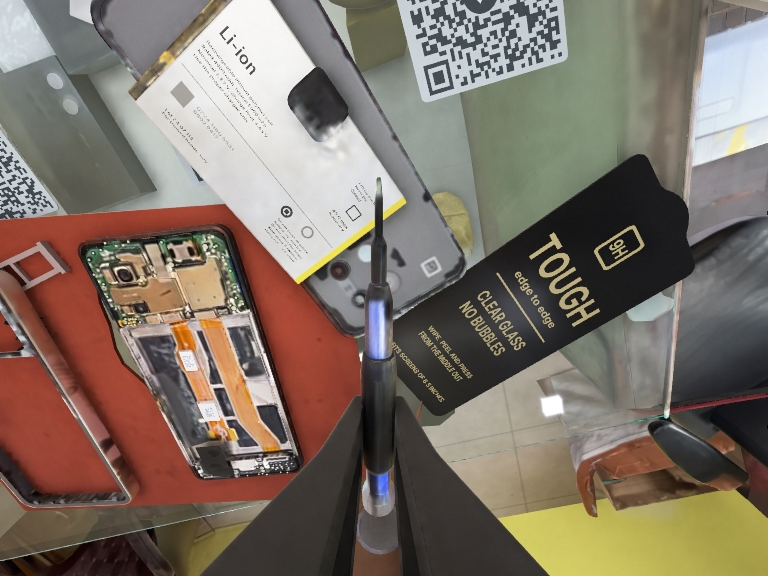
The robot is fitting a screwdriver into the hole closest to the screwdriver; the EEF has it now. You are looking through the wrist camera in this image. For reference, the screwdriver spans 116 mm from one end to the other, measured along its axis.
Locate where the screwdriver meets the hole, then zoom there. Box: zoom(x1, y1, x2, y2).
zoom(260, 396, 440, 576)
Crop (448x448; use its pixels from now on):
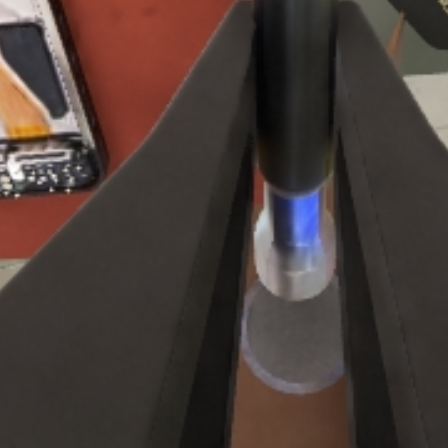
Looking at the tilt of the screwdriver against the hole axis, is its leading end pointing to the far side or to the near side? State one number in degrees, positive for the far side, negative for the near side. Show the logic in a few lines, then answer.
Leading end at (295, 260)
30 mm back along its center line: (295, 120)
If it were straight, that would be at (295, 119)
The difference has a component of 1.1 px to the near side
At about 6.23 px/mm, that's 1.1 / 6.23 = 0.2 mm
Its rear end leans asin(0.2 / 30) = 0° that way
Answer: 0
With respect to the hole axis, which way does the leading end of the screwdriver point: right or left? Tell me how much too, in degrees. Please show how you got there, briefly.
Leading end at (295, 260)
30 mm back along its center line: (295, 120)
If it were straight, that would be at (295, 119)
The difference has a component of 0.0 px left
At about 7.24 px/mm, that's 0.0 / 7.24 = 0.0 mm
Its rear end leans asin(0.0 / 30) = 0° that way
Answer: 0°
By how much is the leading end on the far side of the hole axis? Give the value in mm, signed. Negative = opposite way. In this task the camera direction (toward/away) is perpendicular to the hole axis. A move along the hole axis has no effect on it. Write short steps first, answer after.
Leading end at (295, 260), hole at (299, 323)
Gap along the axis ≈ 12.4 mm
Pushed straight in, it lands at (295, 310)
Its miss has a component of 12.5 px to the far side
Scale that way ≈ 6.93 px/mm
Offset = 12.5 / 6.93 = 1.8 mm
Answer: 1.8
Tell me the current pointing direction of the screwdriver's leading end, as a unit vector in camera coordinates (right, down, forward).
[0.00, 0.92, 0.39]
